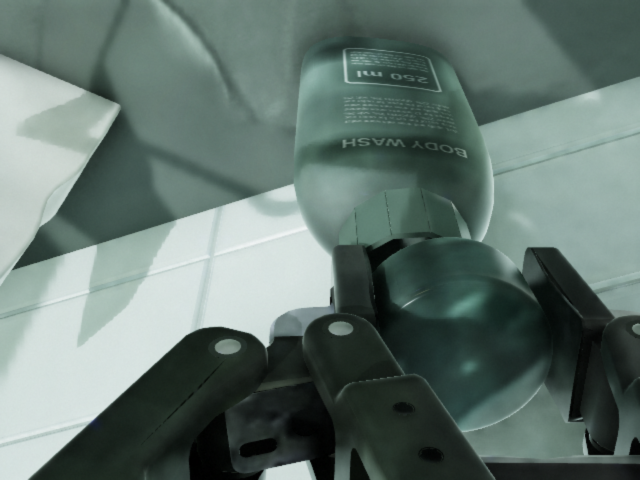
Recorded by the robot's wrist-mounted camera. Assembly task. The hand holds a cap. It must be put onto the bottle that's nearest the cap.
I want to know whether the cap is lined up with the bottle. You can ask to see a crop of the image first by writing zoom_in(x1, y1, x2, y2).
zoom_in(270, 160, 590, 480)
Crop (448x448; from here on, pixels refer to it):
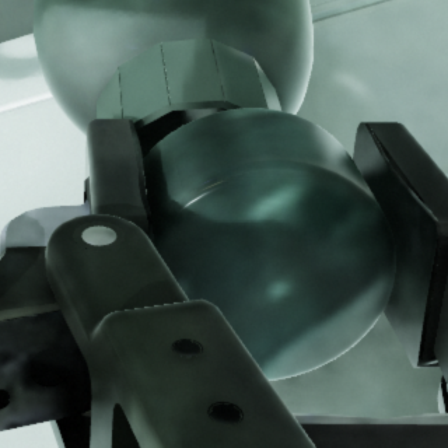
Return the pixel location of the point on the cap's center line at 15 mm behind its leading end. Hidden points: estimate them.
(259, 253)
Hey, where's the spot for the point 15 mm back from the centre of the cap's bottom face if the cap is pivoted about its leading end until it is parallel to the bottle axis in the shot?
(256, 269)
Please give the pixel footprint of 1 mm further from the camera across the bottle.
4.8
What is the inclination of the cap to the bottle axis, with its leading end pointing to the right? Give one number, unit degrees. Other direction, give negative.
-3
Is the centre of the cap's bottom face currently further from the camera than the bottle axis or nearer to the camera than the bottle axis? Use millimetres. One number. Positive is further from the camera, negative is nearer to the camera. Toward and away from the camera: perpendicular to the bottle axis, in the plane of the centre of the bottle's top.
1.9
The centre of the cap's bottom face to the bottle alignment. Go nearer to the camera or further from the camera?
nearer
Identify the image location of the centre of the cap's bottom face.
(241, 205)
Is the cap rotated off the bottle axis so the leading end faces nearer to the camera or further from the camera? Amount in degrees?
11° further
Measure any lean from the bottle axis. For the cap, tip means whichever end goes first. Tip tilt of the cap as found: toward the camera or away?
As found, the tip is tilted 11° away from the camera.
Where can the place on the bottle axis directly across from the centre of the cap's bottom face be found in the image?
(201, 204)
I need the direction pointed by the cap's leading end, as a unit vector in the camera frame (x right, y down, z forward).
[-0.02, -0.38, 0.92]
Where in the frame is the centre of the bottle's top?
(197, 182)
